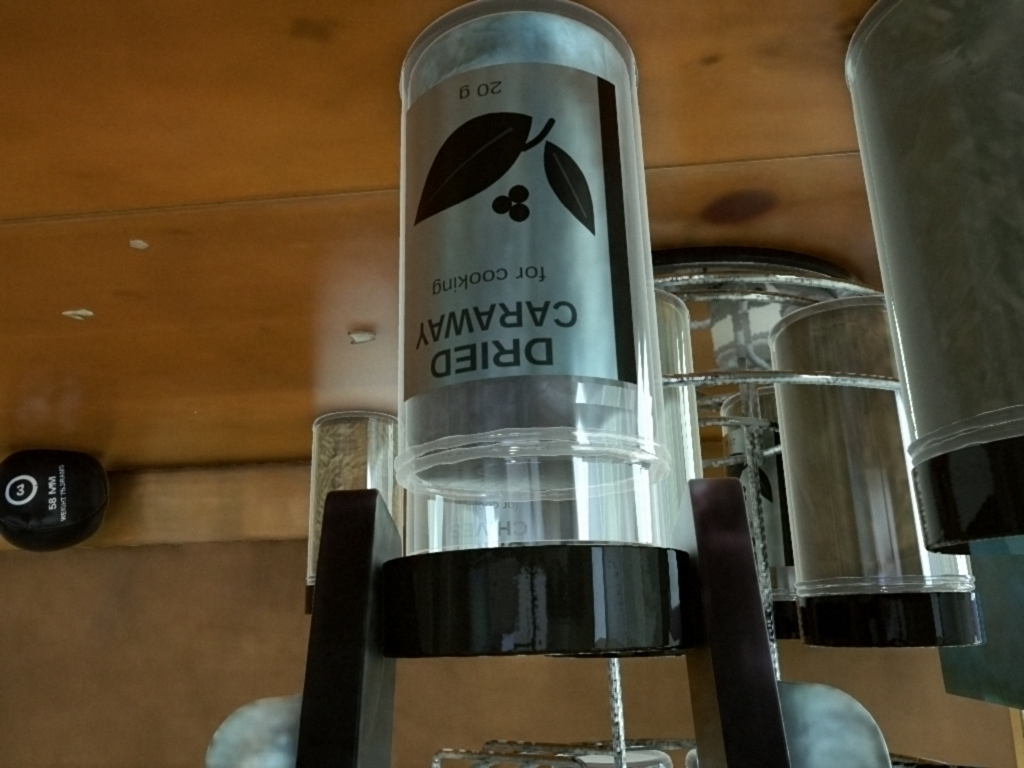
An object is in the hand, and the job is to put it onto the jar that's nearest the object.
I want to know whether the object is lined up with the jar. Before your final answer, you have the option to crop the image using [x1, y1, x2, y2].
[240, 218, 790, 768]
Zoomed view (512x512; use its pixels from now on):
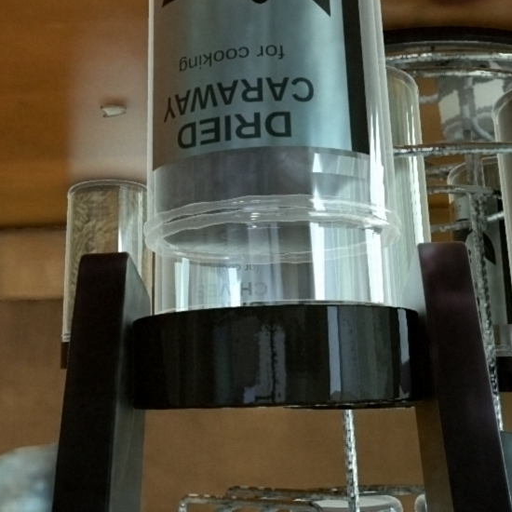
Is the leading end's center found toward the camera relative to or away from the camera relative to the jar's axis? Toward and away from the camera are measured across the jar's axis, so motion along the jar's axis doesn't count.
toward
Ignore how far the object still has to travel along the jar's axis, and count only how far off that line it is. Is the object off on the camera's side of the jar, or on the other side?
the camera's side
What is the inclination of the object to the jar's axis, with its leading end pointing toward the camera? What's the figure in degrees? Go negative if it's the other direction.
0
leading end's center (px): (275, 319)
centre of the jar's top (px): (275, 312)
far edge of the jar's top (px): (275, 322)
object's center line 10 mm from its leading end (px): (277, 386)
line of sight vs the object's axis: 85°
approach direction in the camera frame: [-0.03, -0.96, 0.29]
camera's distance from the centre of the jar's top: 13.1 cm
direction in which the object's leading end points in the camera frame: [-0.03, -0.95, 0.30]
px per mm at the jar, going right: 6.0
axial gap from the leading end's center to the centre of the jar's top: 2 mm
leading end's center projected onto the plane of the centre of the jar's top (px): (274, 307)
